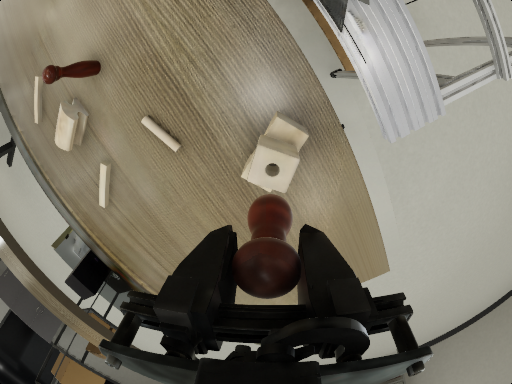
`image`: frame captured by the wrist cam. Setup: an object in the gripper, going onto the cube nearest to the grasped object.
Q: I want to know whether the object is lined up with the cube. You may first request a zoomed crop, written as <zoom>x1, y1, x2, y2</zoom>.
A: <zoom>100, 94, 390, 384</zoom>
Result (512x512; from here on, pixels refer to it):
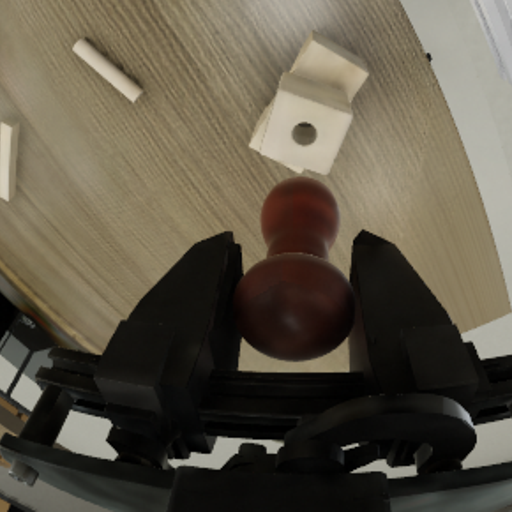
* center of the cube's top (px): (304, 135)
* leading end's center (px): (300, 208)
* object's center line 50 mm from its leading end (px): (293, 318)
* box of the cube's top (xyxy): [256, 89, 355, 177]
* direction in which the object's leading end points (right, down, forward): [0.09, -0.40, 0.91]
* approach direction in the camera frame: [0.09, -0.50, 0.86]
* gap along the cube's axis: 33.6 mm
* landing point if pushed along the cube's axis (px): (303, 160)
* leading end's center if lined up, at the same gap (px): (301, 180)
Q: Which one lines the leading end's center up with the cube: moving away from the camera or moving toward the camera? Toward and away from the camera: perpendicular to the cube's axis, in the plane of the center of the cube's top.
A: toward
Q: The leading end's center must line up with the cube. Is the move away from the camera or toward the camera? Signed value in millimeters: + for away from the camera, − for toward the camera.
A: -10.9
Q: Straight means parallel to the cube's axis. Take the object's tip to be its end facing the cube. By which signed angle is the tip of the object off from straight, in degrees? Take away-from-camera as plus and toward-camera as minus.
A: +6.3°
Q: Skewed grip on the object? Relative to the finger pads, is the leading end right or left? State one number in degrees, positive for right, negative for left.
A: 1.6
